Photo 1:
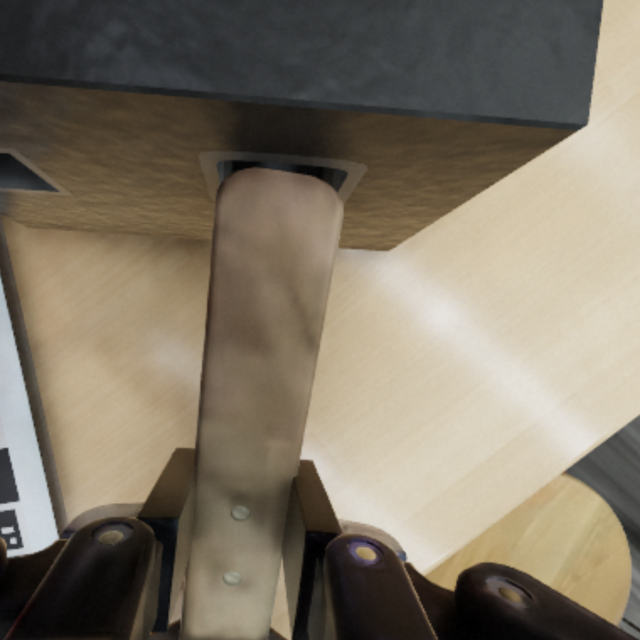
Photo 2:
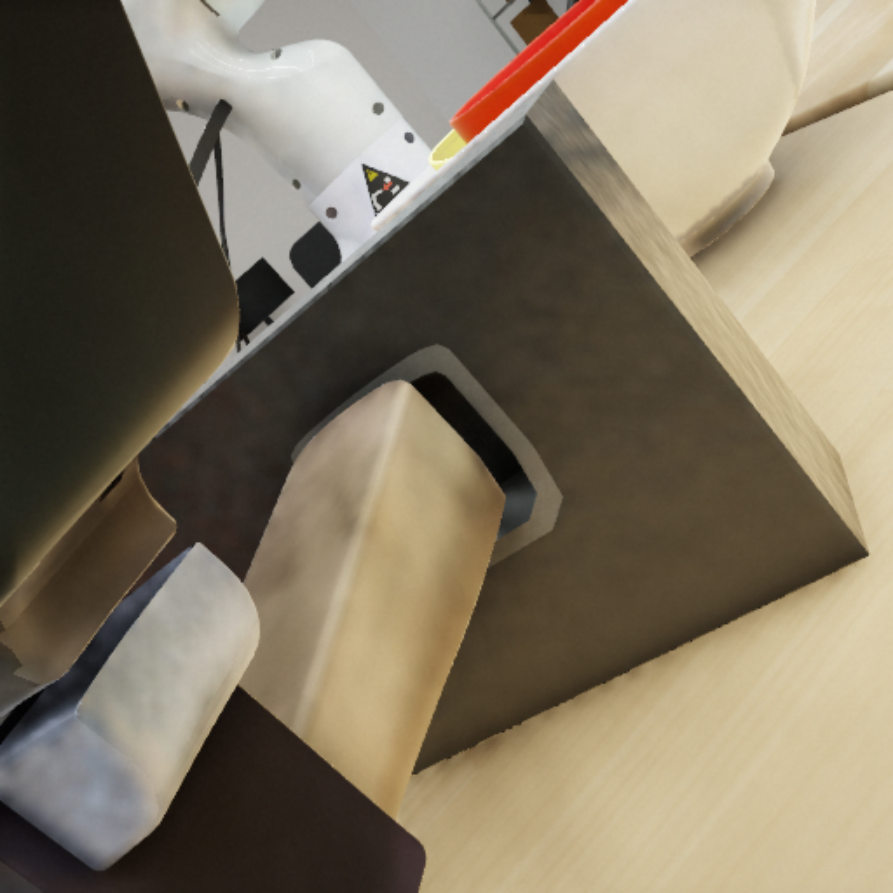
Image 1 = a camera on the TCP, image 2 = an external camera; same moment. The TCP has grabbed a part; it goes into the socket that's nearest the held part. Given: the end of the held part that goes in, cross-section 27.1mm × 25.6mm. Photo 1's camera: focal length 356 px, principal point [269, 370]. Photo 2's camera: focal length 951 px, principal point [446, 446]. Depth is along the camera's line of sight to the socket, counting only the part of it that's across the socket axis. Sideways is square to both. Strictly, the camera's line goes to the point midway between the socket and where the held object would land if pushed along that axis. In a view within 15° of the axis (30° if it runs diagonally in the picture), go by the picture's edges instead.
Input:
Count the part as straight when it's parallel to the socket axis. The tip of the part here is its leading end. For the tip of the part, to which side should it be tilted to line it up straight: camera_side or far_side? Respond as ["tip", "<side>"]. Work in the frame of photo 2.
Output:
["tip", "far_side"]
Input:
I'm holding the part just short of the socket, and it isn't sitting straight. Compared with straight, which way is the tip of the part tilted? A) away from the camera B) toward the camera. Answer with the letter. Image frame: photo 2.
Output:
B
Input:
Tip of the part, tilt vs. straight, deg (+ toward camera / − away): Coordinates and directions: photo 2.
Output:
4.0°
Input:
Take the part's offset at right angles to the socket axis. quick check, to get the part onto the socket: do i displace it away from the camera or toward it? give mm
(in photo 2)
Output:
away from the camera, 1.8 mm
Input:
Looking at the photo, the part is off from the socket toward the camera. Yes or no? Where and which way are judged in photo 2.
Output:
Yes
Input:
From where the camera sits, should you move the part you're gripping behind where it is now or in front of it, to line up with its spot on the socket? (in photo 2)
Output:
Behind
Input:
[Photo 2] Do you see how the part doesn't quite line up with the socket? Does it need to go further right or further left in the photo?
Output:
It needs to go further right.
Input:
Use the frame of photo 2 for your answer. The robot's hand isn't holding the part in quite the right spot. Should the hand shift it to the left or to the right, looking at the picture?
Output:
It should shift it to the right.
